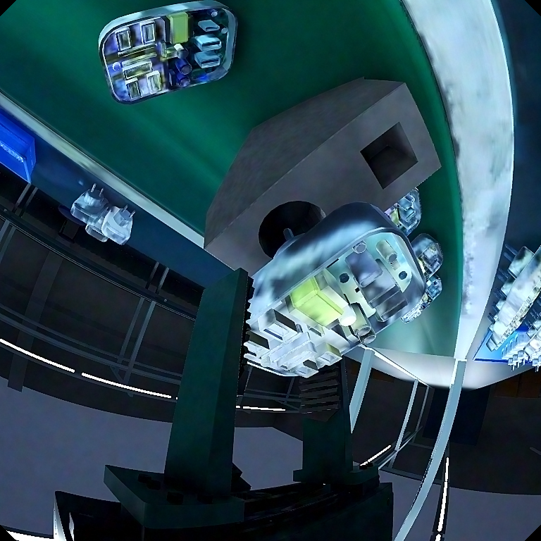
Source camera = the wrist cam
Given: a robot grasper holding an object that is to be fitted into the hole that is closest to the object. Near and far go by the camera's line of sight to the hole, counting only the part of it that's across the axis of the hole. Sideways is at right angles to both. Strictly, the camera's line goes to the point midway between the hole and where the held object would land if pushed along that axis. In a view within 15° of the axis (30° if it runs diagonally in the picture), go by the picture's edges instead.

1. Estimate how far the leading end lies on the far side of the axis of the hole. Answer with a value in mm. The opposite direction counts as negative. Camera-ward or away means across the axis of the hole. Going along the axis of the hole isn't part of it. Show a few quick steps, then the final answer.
Leading end at (297, 240), hole at (294, 233)
Gap along the axis ≈ 1.1 mm
Pushed straight in, it lands at (296, 239)
Its miss has a component of 6.3 px away from the camera
Scale that way ≈ 1.44 px/mm
Offset = 6.3 / 1.44 = 4.4 mm
Answer: +4.4

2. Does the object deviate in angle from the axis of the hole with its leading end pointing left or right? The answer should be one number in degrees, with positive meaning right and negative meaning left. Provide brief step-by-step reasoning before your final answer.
Leading end at (297, 240)
50 mm back along its center line: (326, 306)
If it were straight, that would be at (325, 306)
The difference has a component of 1.0 px right
At about 2.38 px/mm, that's 1.0 / 2.38 = 0.4 mm
Its tail end leans asin(0.4 / 50) = 0° that way
Answer: 0

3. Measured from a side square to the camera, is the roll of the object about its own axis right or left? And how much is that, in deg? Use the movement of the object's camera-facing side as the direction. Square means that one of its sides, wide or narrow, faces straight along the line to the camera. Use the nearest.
18° left
